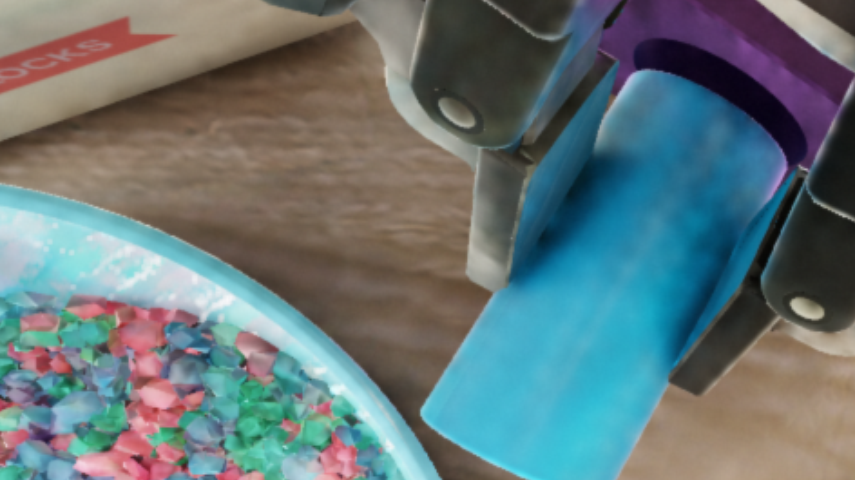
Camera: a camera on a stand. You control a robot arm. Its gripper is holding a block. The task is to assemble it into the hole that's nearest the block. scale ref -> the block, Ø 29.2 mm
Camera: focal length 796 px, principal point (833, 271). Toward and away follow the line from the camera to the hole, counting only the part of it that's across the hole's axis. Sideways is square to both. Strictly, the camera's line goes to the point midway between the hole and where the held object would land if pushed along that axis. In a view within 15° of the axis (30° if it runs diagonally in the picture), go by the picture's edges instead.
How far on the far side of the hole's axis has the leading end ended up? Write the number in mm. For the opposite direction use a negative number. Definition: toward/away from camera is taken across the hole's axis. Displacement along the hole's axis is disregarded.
2.9
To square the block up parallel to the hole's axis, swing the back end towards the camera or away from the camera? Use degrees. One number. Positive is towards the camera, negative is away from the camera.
3
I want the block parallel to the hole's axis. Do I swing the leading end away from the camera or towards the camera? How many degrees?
Away, 3°
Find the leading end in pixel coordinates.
(709, 124)
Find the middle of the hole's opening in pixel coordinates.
(720, 107)
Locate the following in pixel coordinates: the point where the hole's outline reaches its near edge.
(742, 71)
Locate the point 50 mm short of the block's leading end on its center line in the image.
(549, 397)
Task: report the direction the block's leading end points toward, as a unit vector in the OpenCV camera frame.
[0.44, -0.86, 0.24]
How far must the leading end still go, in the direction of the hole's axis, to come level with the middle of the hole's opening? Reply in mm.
2.4 mm
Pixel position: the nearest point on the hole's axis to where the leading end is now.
(713, 119)
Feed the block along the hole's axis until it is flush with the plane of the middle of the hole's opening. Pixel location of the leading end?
(716, 113)
